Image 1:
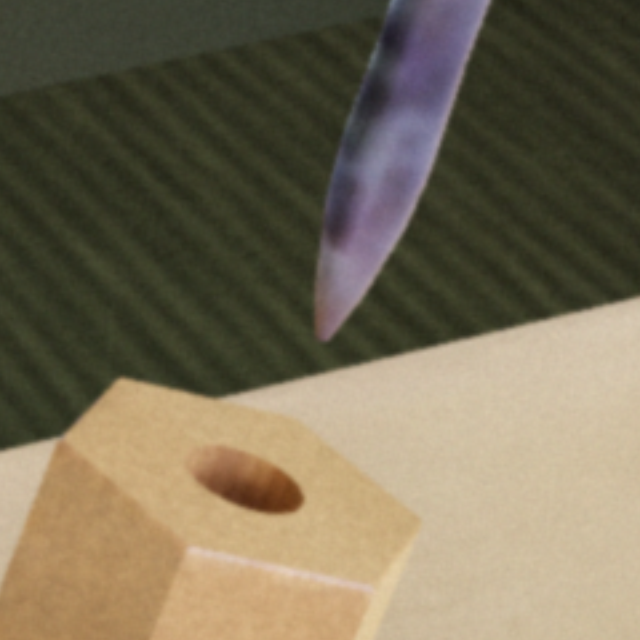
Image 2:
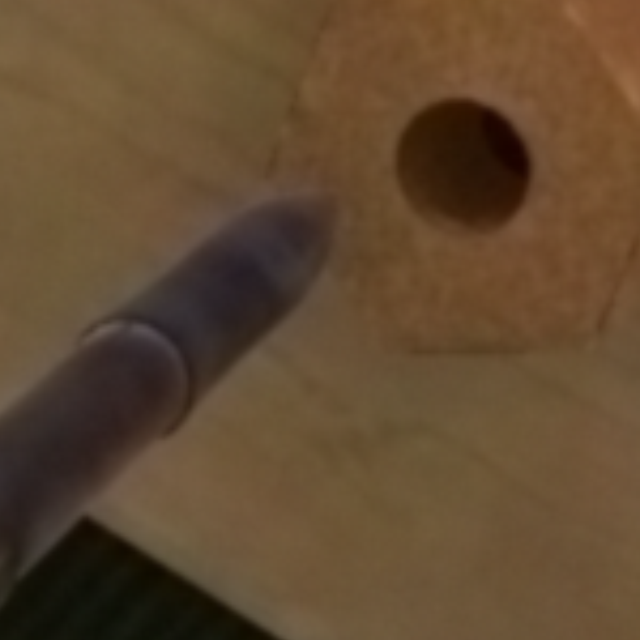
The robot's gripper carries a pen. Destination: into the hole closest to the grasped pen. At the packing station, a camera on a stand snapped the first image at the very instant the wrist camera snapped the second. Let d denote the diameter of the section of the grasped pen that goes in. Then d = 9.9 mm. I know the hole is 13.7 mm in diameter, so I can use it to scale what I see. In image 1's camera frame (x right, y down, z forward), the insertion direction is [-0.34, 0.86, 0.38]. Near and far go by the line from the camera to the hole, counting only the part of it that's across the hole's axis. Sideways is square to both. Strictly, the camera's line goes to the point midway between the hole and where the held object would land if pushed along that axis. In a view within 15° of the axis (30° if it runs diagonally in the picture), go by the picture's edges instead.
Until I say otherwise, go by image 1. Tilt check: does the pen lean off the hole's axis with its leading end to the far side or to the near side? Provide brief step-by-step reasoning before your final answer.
If it were straight, the pen would be seen about 68° from end-on
It's seen about 61° from end-on
Its back end leans 68 - 61 = 7° to the near side, so its leading end points to the far side
Final answer: far side

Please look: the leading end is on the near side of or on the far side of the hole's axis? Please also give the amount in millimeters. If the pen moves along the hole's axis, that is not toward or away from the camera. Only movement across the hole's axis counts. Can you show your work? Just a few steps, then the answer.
Image 1: leading end at [322, 337], hole at [244, 479]
Image 2: leading end at [331, 199], hole at [461, 168]
Let g be the gap along the axis, d the offset away from image 1's camera, and s the offset to the right in image 1
s ≈ 1.9 mm
In image 1 it looks 17.0 mm out along the axis: 0.91 g + 0.41 d = 17.0
In image 2 it looks 11.5 mm out along the axis: 0.43 g + 0.85 d - 0.3 s = 11.5
Solving: g = 15.9 mm, d = 6.2 mm
Final answer: 6.2 mm to the far side

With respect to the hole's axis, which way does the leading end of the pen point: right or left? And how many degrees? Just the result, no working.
3° right

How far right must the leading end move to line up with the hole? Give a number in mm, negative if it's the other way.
-1.9
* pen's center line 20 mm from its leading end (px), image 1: [378, 178]
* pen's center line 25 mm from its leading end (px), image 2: [242, 278]
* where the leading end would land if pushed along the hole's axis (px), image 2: [398, 160]
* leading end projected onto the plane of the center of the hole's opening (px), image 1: [270, 464]
